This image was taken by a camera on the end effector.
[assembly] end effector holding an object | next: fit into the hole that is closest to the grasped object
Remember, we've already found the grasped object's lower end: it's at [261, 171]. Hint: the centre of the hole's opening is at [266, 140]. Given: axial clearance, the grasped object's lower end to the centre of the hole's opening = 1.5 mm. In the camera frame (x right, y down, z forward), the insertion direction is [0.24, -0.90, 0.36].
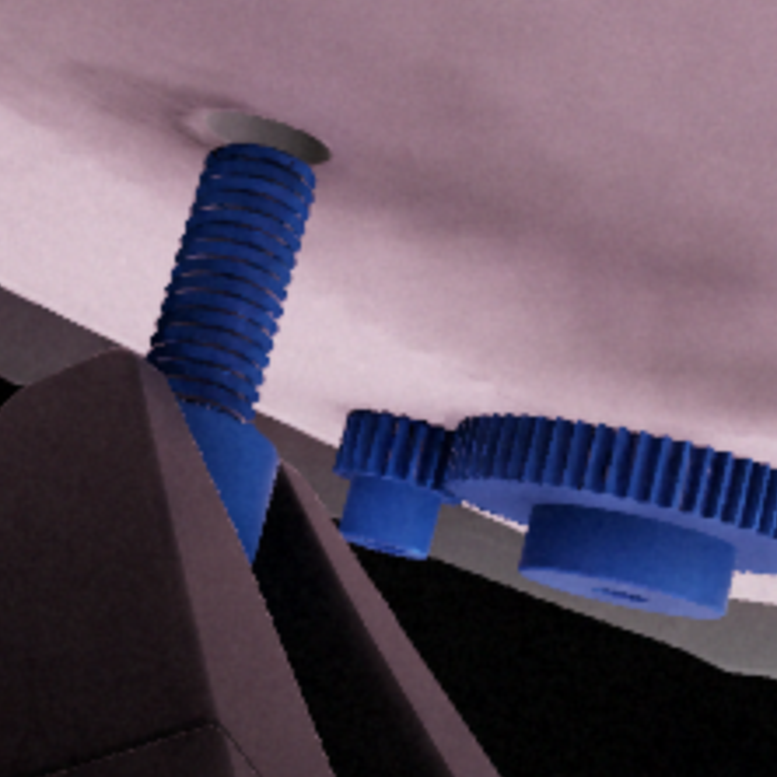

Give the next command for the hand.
Swing the object's back end 11 degrees away from the viewer, pivoting on its leading end. Move the object 3 mm toward the viewer. Then push it straight in.
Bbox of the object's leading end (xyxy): [205, 140, 317, 200]
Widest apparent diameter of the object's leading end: 115 px
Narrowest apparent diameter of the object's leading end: 52 px
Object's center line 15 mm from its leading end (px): [206, 362]
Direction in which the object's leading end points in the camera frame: [0.19, -0.83, 0.53]
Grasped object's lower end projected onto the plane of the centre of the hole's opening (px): [267, 151]
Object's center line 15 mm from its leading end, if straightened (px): [203, 373]
